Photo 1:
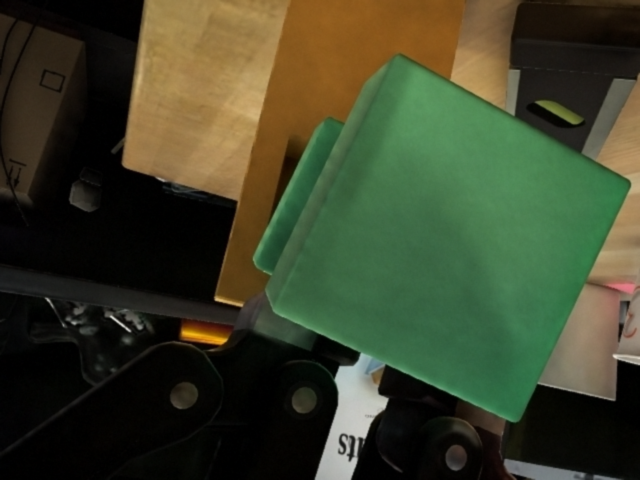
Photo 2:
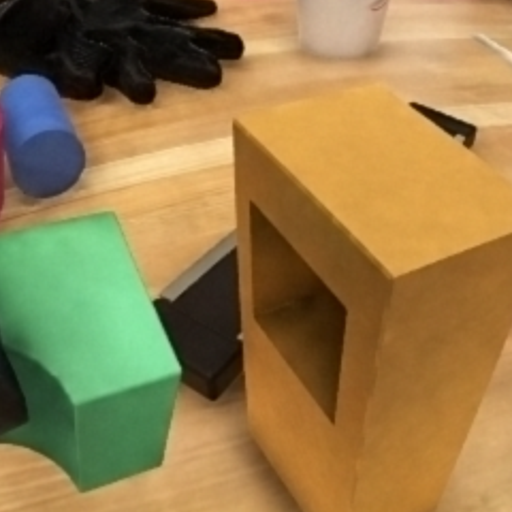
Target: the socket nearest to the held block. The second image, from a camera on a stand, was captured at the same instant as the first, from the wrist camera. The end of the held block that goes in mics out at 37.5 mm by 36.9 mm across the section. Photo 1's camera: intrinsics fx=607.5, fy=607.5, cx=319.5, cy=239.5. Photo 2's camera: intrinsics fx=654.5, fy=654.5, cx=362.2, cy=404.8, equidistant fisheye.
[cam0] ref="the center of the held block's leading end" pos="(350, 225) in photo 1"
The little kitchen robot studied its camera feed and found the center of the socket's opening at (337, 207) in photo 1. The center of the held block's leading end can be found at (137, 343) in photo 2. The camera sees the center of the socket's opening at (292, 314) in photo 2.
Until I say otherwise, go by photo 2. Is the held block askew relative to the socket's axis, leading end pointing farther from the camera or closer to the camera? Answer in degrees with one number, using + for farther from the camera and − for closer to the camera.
6.6

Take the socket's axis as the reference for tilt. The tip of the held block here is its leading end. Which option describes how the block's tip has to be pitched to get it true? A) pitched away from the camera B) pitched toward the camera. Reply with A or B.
B

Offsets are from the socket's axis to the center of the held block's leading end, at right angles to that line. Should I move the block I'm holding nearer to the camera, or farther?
I should move it farther.

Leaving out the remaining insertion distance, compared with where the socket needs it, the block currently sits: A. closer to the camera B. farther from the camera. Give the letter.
A

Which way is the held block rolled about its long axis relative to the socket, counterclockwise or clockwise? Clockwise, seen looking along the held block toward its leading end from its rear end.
Clockwise

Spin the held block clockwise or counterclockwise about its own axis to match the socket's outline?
Counterclockwise

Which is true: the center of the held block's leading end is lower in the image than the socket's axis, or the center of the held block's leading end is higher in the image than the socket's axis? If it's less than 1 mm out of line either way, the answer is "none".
Higher

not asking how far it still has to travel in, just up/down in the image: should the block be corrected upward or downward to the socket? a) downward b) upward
a

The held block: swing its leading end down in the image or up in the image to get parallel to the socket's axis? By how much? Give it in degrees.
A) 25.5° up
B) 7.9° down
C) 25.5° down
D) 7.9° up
D

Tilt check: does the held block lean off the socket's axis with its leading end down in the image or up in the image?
Down

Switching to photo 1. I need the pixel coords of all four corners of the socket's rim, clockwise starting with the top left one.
(290, 132), (408, 165), (384, 282), (261, 252)

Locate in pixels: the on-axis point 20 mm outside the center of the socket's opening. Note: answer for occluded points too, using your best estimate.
(350, 194)

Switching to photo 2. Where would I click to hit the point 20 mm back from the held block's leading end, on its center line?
(38, 370)

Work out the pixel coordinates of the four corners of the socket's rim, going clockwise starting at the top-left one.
(249, 198), (347, 309), (334, 426), (253, 317)

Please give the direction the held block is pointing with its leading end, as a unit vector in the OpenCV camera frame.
[0.81, -0.28, 0.52]

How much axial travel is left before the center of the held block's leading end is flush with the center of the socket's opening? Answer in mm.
35.2 mm

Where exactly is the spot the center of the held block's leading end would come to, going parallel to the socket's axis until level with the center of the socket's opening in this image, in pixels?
(295, 278)

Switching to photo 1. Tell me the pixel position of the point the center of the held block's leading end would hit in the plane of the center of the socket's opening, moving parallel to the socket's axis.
(326, 242)

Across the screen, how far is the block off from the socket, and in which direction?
3.4 mm to the left
